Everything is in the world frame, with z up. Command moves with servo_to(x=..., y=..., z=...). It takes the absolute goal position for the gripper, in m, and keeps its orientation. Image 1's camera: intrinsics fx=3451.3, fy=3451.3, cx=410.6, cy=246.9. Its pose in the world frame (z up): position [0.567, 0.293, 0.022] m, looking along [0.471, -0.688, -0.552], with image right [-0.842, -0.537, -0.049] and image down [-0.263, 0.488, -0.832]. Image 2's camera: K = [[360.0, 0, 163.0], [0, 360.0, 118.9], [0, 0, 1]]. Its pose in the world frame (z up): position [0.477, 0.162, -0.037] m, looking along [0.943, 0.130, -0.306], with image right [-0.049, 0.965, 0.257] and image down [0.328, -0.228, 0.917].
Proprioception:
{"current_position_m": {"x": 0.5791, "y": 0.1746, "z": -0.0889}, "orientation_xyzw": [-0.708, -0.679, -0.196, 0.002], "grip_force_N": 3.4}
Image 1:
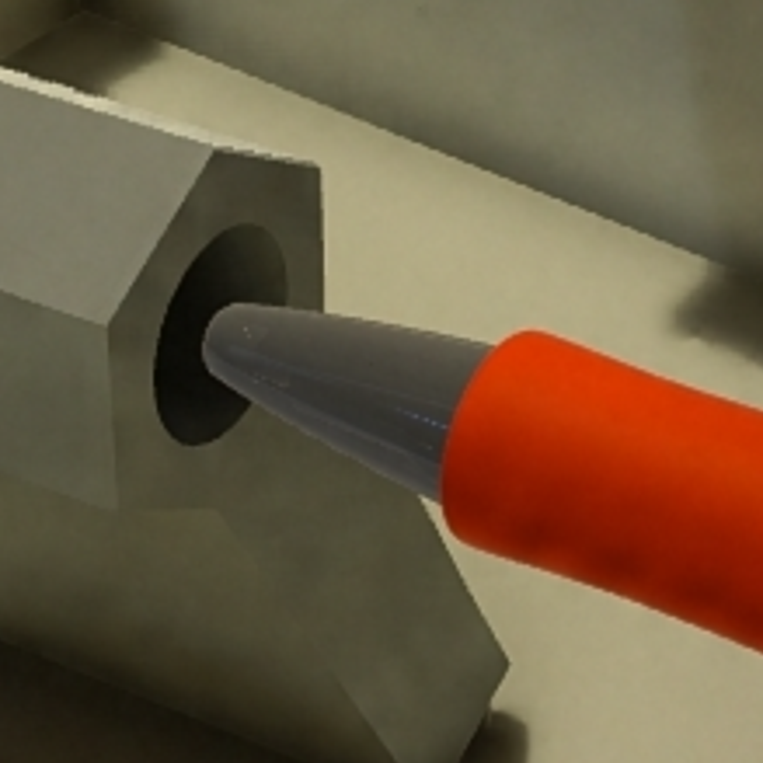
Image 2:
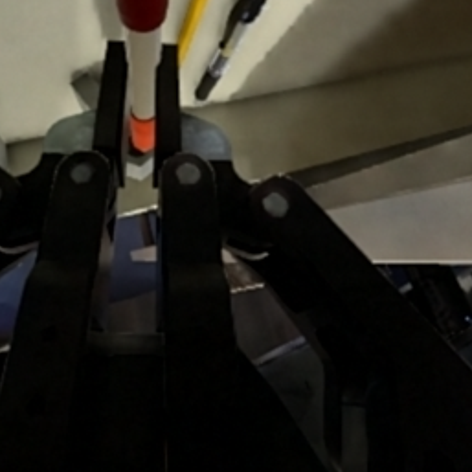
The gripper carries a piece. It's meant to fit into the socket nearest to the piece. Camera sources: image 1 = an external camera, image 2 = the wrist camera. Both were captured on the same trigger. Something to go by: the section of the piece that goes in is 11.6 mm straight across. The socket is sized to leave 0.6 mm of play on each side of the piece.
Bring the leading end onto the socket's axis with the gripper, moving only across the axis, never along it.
servo_to(x=0.5791, y=0.1710, z=-0.0919)
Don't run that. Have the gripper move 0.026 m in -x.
servo_to(x=0.5531, y=0.1746, z=-0.0889)
